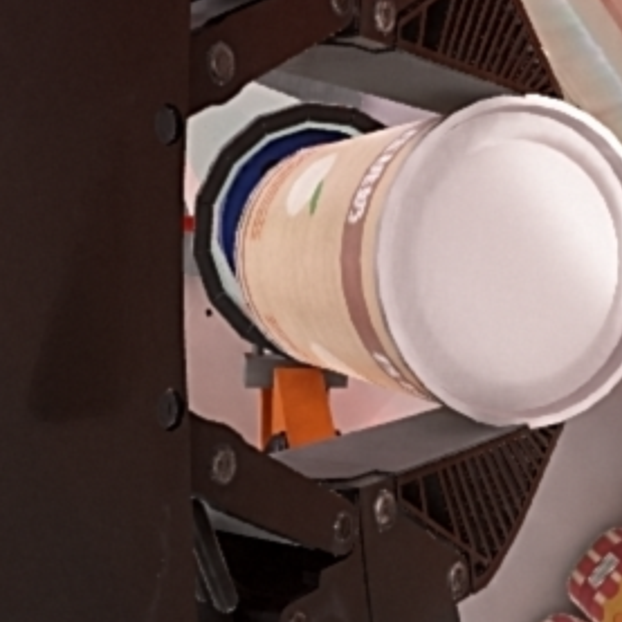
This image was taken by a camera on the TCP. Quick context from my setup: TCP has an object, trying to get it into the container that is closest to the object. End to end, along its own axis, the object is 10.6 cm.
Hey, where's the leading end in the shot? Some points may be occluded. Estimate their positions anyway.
(339, 255)

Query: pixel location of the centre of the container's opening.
(317, 234)

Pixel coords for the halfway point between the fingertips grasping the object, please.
(513, 260)

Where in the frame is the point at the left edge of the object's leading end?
(235, 275)

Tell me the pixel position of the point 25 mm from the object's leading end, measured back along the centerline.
(371, 256)

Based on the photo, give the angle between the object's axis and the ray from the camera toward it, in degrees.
20

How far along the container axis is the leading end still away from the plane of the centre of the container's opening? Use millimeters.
Unclear at this size: probably 5 to 37 mm. A closer look would settle it.

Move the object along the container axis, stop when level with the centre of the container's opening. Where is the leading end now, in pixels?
(319, 235)

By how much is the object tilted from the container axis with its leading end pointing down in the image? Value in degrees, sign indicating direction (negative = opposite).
10

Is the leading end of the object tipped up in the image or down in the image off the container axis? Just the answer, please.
down

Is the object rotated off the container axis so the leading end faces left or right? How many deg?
9° left

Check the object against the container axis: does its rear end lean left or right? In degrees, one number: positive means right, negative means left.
9
